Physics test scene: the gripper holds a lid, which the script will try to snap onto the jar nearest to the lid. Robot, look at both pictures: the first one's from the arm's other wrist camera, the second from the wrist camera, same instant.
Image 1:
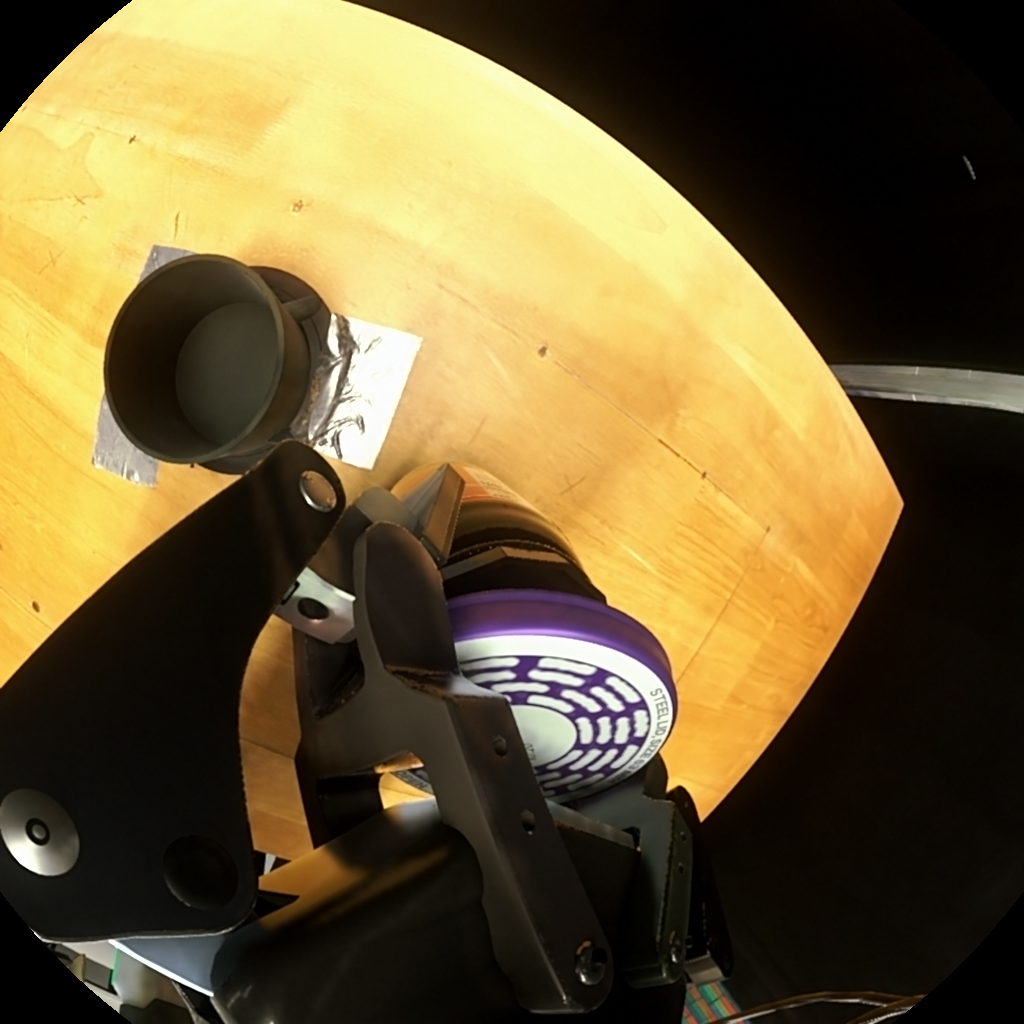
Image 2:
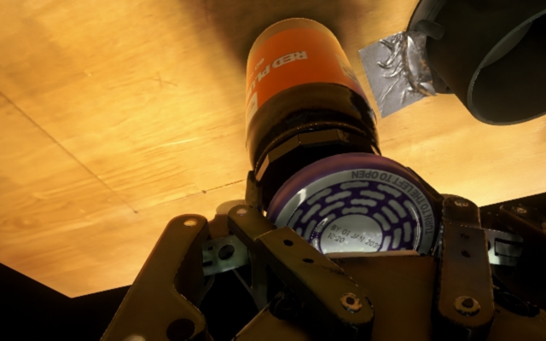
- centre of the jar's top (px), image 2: (321, 190)
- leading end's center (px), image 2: (346, 228)
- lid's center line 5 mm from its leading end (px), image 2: (349, 236)
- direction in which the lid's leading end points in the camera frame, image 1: [-0.02, -0.46, 0.89]

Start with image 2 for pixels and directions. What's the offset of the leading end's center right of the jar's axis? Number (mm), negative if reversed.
6
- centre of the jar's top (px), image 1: (510, 664)
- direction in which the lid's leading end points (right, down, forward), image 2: [-0.03, -0.43, 0.90]
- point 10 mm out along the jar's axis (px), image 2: (325, 207)
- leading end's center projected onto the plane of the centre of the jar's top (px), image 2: (335, 187)
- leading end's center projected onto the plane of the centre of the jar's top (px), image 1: (490, 655)
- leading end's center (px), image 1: (515, 711)
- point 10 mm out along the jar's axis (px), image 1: (522, 686)

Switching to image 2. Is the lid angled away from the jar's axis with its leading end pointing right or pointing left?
left

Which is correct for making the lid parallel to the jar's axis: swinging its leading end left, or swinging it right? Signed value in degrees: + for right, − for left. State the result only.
4.6

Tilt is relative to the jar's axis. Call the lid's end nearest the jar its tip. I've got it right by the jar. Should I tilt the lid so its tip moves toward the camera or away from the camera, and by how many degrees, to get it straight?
Tip toward the camera, 18.6°

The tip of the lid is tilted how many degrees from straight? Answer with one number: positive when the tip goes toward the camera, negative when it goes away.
-18.6°

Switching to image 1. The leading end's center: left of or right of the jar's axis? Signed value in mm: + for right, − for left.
-4

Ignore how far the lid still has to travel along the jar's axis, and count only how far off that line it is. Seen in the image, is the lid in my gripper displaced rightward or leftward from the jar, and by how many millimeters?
Leftward, 4 mm

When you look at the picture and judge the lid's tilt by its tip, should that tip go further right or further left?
The tip should go further left.
